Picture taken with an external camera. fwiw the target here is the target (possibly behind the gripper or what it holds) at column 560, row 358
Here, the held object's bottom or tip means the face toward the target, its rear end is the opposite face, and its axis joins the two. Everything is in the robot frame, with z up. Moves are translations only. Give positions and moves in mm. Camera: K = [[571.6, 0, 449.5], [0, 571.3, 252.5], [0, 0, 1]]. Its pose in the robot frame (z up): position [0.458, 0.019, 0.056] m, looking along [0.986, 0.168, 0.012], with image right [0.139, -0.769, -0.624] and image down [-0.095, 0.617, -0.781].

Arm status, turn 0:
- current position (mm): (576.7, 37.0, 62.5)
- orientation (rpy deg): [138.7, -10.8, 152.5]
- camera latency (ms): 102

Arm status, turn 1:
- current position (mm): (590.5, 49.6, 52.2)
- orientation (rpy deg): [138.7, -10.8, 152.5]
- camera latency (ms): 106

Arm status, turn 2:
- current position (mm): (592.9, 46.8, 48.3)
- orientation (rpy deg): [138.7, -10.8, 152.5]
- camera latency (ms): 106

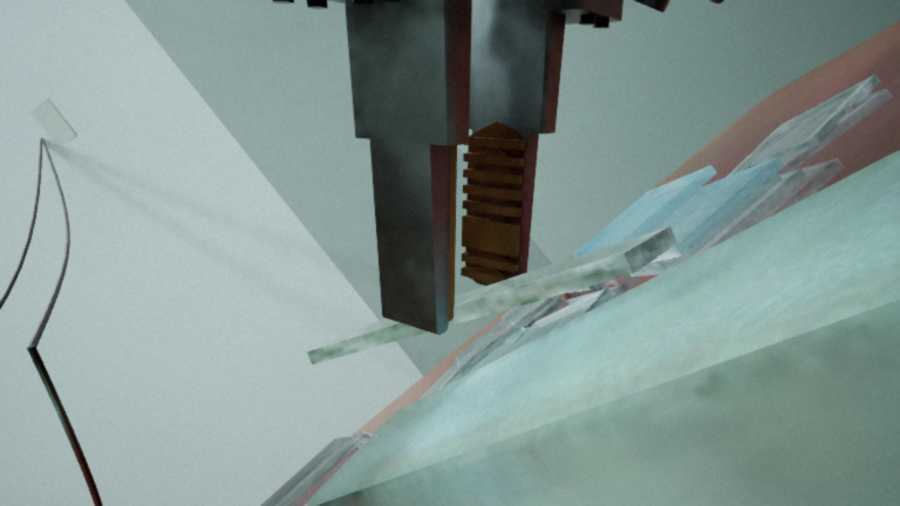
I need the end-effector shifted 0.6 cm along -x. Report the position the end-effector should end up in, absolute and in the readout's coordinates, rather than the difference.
(586.9, 46.8, 48.3)

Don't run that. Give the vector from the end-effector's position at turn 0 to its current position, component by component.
(16.2, 9.8, -14.2)

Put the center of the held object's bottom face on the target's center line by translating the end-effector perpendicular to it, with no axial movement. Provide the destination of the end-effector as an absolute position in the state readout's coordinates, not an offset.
(569.5, 32.7, 48.3)
